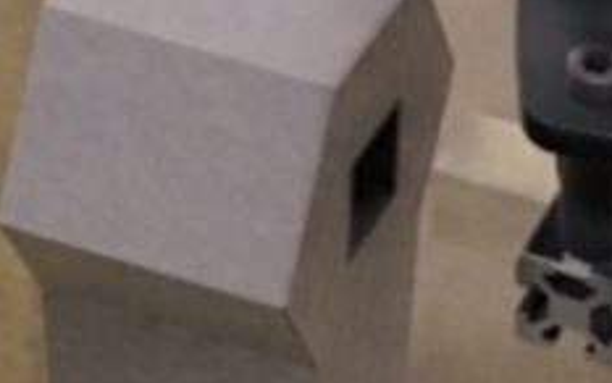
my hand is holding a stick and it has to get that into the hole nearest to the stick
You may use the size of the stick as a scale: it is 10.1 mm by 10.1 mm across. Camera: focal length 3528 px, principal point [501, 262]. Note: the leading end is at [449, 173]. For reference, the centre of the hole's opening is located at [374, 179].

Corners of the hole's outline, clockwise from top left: [397, 105], [393, 191], [351, 254], [354, 167]
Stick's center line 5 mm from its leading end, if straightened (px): [493, 185]
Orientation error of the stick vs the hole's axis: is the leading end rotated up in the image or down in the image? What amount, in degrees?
Up, 0.4°
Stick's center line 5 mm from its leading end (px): [493, 186]
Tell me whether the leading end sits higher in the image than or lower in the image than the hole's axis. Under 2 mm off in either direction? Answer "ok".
Higher
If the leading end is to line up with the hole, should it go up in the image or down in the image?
Down
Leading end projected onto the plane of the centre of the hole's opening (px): [379, 152]
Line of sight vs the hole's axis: 73.2°
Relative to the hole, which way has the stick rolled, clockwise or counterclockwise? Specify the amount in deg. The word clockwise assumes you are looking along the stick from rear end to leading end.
Counterclockwise, 4.3°
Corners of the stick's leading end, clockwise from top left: [468, 108], [468, 179], [430, 238], [430, 166]
